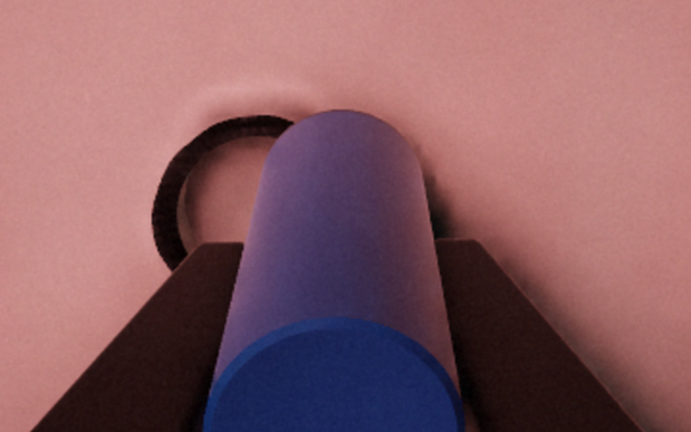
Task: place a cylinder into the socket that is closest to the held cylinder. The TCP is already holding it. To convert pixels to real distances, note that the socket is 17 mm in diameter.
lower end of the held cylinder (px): (342, 186)
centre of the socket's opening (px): (260, 217)
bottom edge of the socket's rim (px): (263, 297)
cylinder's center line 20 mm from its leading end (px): (340, 261)
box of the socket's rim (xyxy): [176, 136, 343, 296]
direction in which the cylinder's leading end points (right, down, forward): [-0.08, -0.35, 0.93]
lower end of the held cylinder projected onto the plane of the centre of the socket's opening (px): (341, 171)
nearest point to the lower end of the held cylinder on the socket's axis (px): (256, 235)

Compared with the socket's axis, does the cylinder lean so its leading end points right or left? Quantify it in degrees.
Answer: 1 degree right

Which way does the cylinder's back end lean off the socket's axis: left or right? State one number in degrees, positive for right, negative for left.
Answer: -1

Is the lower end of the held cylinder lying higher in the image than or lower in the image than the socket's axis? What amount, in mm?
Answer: 5 mm higher

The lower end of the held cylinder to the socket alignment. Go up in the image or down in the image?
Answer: down

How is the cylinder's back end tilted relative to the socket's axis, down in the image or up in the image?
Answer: down

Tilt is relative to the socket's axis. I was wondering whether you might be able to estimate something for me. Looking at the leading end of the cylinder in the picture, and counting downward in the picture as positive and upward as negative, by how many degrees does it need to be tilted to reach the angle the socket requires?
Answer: +7°
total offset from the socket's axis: 10 mm
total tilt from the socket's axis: 7 degrees
